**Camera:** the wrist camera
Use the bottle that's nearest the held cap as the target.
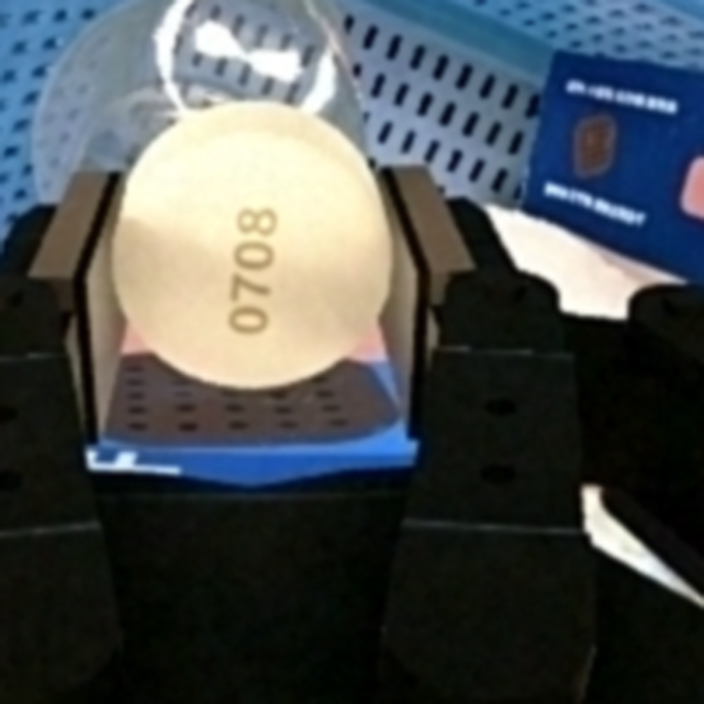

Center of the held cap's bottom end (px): [251, 220]
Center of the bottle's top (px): [172, 207]
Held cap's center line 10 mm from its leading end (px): [252, 250]
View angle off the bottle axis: 17°
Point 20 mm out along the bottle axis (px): [151, 248]
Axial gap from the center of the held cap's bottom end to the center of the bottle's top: 5.2 mm
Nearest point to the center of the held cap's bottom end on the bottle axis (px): [167, 217]
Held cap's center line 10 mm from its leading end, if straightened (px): [246, 241]
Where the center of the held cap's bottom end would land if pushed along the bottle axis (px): [254, 210]
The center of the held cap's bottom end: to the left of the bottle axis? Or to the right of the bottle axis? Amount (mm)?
11.2 mm right
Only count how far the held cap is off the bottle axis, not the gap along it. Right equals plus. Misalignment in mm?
11.2 mm
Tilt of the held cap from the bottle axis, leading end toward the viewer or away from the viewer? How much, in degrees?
6° toward
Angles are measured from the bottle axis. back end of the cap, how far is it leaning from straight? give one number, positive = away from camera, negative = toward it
+6°
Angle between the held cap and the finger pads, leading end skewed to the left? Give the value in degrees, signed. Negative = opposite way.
0
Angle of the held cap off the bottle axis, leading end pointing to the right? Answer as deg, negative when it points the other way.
-7
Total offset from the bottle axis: 11.9 mm
